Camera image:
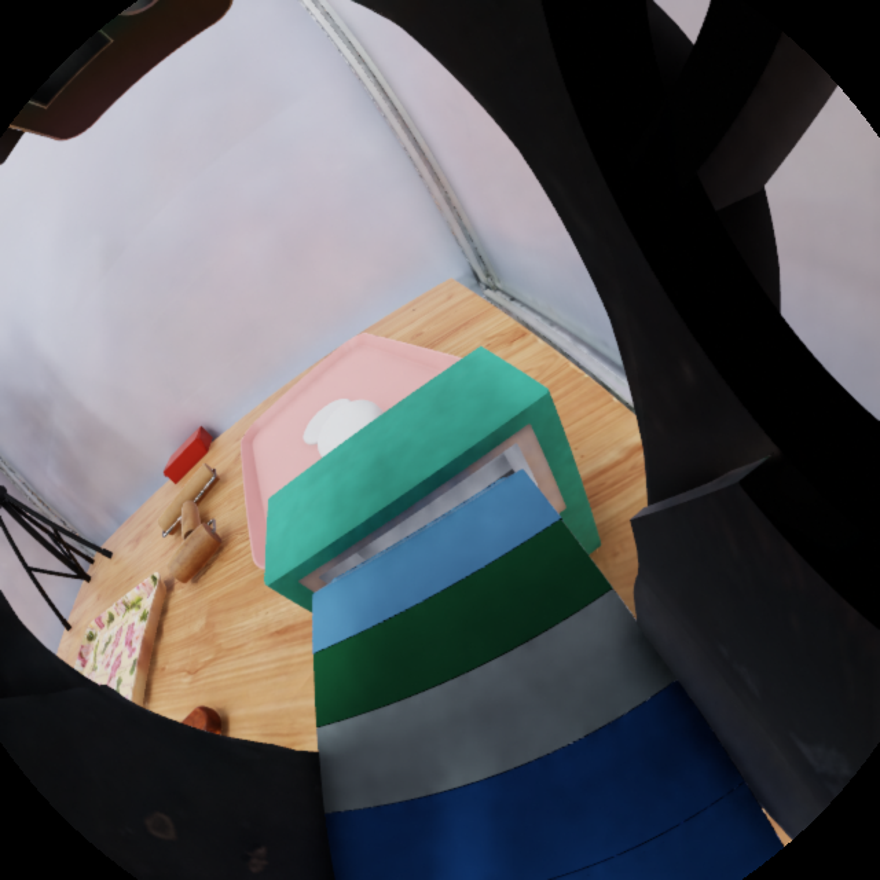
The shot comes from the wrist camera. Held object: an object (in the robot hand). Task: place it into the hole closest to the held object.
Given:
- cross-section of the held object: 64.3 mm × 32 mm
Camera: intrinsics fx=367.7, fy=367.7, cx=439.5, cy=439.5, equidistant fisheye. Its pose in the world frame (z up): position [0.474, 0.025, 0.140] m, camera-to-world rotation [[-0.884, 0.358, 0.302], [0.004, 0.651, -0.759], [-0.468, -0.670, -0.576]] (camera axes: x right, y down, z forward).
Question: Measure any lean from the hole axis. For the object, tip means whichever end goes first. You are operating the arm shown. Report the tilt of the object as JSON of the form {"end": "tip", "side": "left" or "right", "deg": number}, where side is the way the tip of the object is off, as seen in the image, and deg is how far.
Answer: {"end": "tip", "side": "right", "deg": 5}

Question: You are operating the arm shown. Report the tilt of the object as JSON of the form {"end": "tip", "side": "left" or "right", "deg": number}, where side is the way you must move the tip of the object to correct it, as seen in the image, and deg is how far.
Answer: {"end": "tip", "side": "left", "deg": 5}

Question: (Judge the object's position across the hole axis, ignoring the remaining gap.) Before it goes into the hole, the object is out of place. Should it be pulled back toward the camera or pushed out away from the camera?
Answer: Pushed out

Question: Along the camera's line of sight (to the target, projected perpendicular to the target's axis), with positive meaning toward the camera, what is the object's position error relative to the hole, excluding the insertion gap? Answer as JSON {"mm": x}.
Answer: {"mm": 3.6}

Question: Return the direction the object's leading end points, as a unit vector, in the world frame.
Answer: [0.30, -0.95, -0.09]

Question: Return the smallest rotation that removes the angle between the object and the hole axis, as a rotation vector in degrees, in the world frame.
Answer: [-5, -2, 4]

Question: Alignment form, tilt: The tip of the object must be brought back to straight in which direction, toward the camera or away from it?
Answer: The tip must be brought back 4° toward the camera.

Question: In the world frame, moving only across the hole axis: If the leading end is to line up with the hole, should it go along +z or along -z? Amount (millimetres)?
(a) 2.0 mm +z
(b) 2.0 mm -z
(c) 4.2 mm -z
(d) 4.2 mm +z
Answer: c
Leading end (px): [437, 558]
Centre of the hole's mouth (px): [443, 546]
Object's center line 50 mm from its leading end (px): [495, 726]
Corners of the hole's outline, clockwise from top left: [317, 577], [516, 442], [551, 513], [387, 620]
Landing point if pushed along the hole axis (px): [430, 543]
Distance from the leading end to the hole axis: 4.7 mm
